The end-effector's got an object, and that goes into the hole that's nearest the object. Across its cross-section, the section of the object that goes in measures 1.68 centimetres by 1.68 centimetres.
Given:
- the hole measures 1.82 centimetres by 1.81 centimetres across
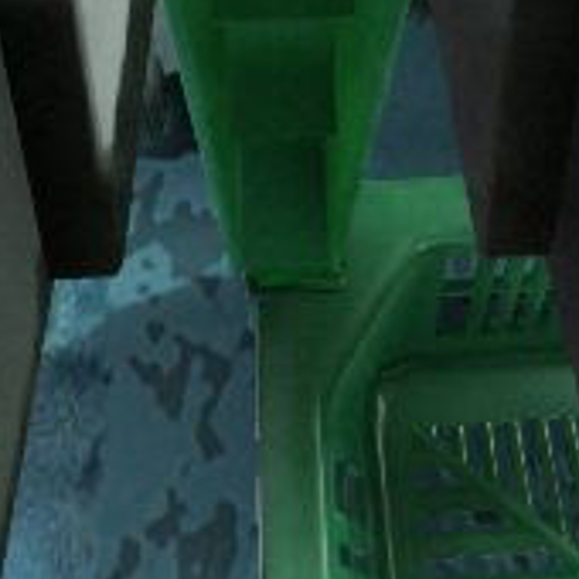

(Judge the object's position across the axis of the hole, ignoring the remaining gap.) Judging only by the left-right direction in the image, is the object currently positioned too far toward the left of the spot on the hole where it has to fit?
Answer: Yes

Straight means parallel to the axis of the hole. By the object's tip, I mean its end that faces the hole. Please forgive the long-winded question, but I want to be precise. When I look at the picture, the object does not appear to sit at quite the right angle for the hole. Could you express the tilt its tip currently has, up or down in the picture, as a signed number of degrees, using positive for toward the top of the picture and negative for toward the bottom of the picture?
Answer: +6°
